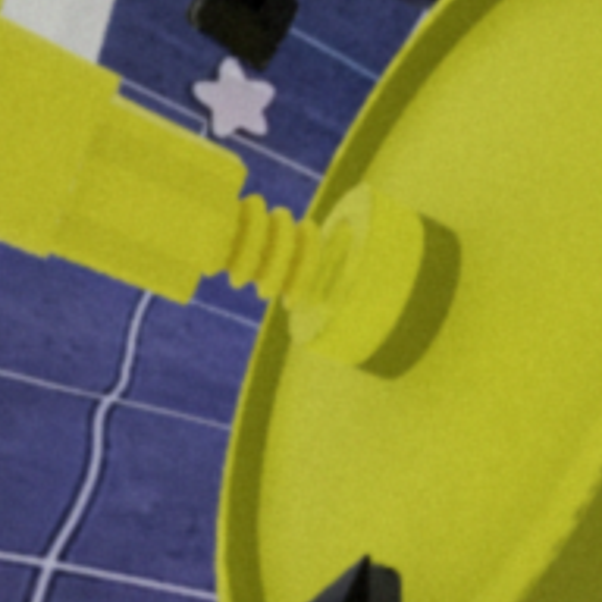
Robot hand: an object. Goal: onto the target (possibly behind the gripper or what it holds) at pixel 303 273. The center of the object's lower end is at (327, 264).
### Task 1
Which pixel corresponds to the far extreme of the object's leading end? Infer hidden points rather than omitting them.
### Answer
(306, 256)

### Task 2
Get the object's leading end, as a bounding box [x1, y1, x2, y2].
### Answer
[288, 183, 371, 346]

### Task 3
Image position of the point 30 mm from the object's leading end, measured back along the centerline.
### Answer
(431, 310)

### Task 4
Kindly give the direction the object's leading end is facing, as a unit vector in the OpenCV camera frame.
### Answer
[-0.84, -0.34, -0.42]

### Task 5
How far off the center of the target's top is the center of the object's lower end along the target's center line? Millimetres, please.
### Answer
2.8 mm

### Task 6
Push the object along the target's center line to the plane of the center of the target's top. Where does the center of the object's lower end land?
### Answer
(316, 259)

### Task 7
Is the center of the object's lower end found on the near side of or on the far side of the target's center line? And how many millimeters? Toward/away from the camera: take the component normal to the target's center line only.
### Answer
Unclear from this view: probably between 14.0 mm to the near side and 1.0 mm to the near side. I'd look again from closer, or from another side.
